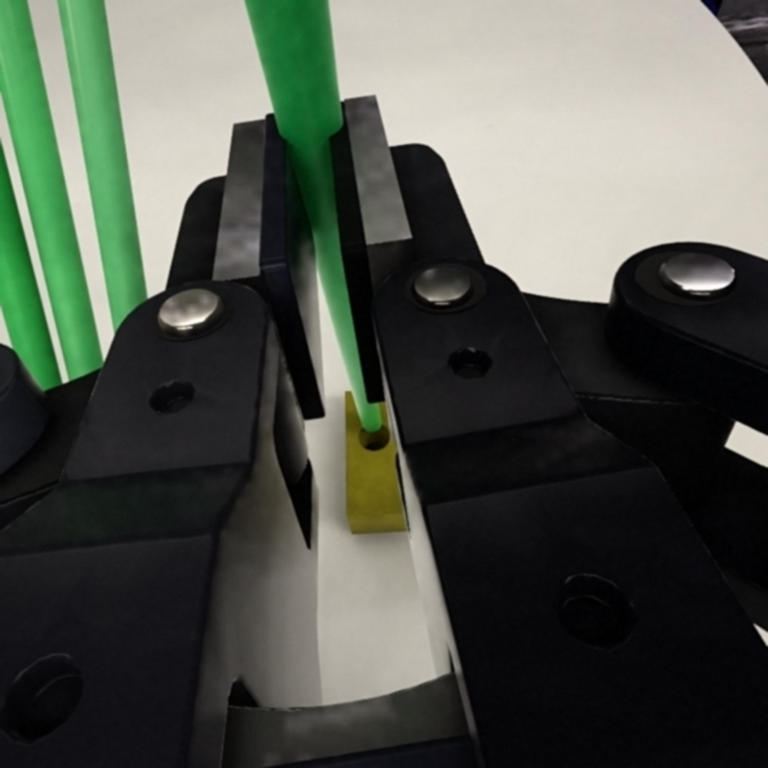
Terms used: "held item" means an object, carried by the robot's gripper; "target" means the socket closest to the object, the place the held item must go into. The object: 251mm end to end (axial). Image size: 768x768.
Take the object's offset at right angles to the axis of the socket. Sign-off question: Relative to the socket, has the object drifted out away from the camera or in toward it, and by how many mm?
Out away from the camera, 4.0 mm
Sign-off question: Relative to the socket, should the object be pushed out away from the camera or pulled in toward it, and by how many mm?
In toward the camera, 4.0 mm
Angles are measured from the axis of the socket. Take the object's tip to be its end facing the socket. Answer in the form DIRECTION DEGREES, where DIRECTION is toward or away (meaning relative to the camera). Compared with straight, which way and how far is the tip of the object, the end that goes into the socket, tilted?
away 15
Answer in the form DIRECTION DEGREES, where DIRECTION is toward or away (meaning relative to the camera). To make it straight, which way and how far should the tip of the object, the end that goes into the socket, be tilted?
toward 15
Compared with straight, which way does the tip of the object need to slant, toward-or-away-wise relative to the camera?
Toward the camera
